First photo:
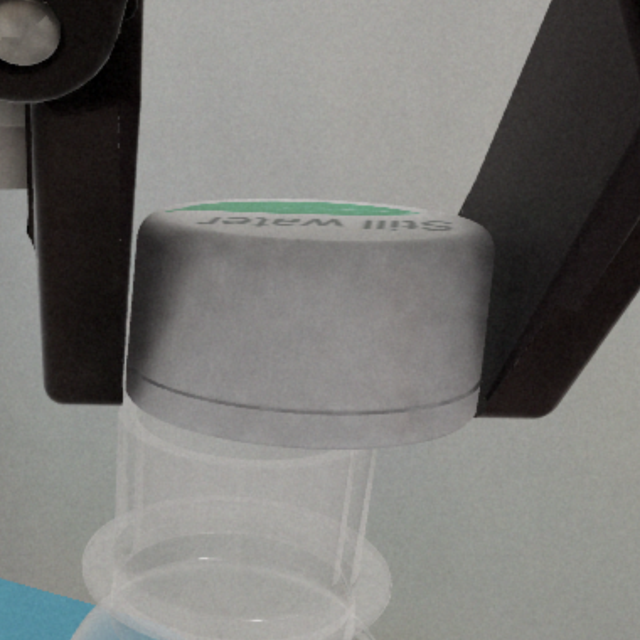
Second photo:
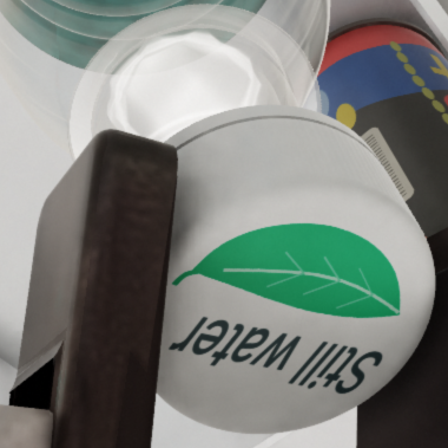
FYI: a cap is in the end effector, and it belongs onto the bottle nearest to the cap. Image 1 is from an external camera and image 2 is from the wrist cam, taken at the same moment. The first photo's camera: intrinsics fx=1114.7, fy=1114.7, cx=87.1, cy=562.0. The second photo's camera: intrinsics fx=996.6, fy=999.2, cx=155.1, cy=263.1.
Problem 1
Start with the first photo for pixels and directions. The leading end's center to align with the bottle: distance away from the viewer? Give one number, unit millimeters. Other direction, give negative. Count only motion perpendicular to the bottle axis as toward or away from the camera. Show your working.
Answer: The first photo: leading end at [296, 395], bottle at [247, 413]
The second photo: leading end at [251, 237], bottle at [218, 203]
Let g be the gap along the axis, d the offset away from the first photo's camera, and s the offset to the right in the first photo
s ≈ 4.5 mm
In the first photo it looks 2.0 mm out along the axis: 0.93 g + 0.36 d - 0.01 s = 2.0
In the second photo it looks 4.7 mm out along the axis: 0.59 g - 0.57 d + 0.58 s = 4.7
Solving: g = 2.6 mm, d = -1.0 mm
Answer: +1.0
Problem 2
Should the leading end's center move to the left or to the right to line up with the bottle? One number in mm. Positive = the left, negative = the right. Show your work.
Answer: Leading end at [296, 395], bottle at [247, 413]
Gap along the axis ≈ 2.6 mm
Pushed straight on, it lands at [293, 420]
Its miss has a component of 46.6 px to the right
Scale that way ≈ 10.41 px/mm
Offset = 46.6 / 10.41 = 4.5 mm
Answer: +4.5
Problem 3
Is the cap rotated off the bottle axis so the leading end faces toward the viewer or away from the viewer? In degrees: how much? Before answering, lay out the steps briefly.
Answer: If it were straight, the cap would be seen about 70° from end-on
It's seen about 74° from end-on
Its back end leans 74 - 70 = 4° away from the viewer, so its leading end points toward the viewer
Answer: 4 degrees toward
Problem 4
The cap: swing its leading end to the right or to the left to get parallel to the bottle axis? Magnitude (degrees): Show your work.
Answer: Leading end at [296, 395]
10 mm back along its center line: [306, 289]
If it were straight, that would be at [307, 291]
The difference has a component of 1.0 px to the left
At about 11.12 px/mm, that's 1.0 / 11.12 = 0.1 mm
Its back end leans asin(0.1 / 10) = 1° that way, so its leading end points to the right
Answer: 1 degree left
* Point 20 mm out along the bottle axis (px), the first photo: [265, 202]
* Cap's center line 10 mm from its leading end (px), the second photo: [273, 287]
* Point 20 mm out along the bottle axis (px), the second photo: [253, 320]
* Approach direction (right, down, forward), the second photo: [-0.12, -0.61, 0.78]
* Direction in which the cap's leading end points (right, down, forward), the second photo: [-0.15, -0.54, 0.83]
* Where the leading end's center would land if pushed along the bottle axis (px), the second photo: [246, 224]
